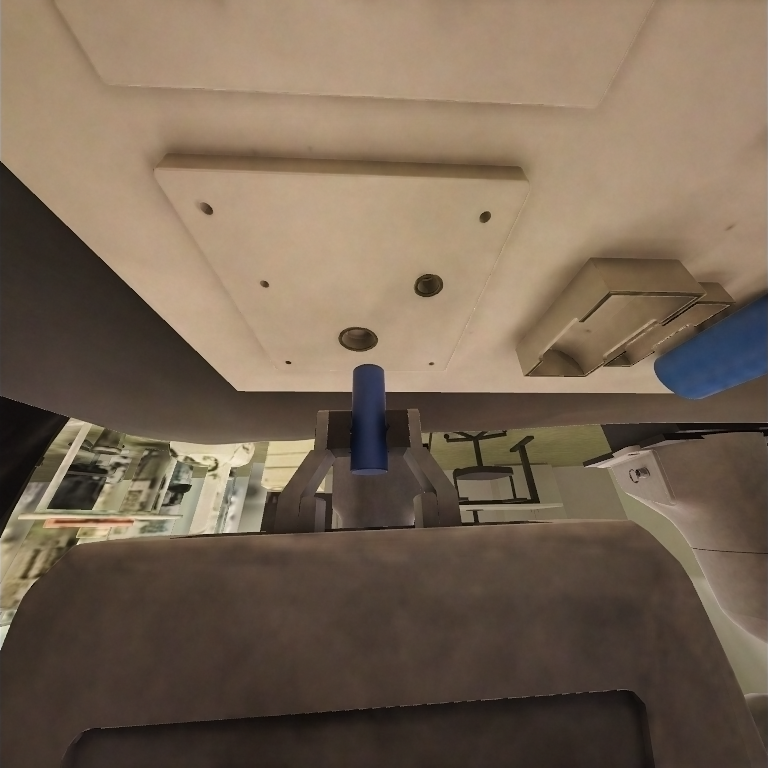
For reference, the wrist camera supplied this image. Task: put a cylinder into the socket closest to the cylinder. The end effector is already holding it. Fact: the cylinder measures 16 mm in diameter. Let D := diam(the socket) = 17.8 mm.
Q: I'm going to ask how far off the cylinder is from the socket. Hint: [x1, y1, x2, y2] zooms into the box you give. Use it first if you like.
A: [300, 300, 490, 490]
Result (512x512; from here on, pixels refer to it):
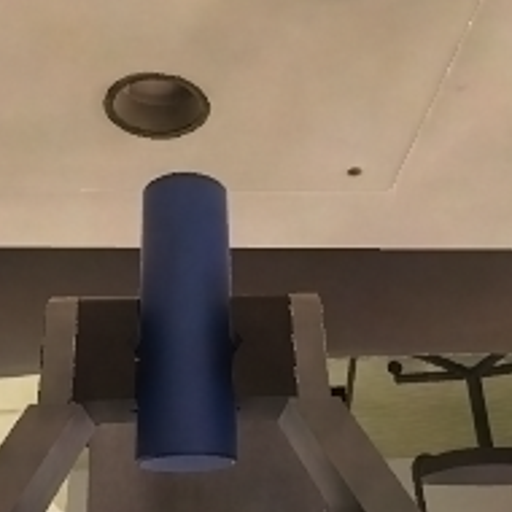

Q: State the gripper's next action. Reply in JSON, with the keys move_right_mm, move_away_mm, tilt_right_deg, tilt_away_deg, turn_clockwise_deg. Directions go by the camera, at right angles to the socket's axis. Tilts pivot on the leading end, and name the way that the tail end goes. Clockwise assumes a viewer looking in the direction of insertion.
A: {"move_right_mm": -5.9, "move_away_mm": 1.9, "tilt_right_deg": -1, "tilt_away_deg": 0, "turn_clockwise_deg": 0}

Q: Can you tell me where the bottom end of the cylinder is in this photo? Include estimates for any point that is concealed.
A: (184, 193)

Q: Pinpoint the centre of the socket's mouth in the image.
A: (157, 108)

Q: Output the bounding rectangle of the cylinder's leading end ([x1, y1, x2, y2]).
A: [142, 170, 227, 213]

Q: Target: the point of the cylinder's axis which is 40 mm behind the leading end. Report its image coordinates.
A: (186, 406)

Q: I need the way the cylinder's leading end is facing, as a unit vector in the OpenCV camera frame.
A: [-0.04, -0.88, 0.47]

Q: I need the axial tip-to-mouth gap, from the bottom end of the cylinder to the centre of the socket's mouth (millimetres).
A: 21.0 mm

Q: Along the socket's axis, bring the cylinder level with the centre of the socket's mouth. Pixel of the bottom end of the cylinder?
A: (186, 103)

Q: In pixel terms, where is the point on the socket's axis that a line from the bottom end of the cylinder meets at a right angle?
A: (153, 197)

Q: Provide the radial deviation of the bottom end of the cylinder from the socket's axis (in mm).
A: 6.2 mm
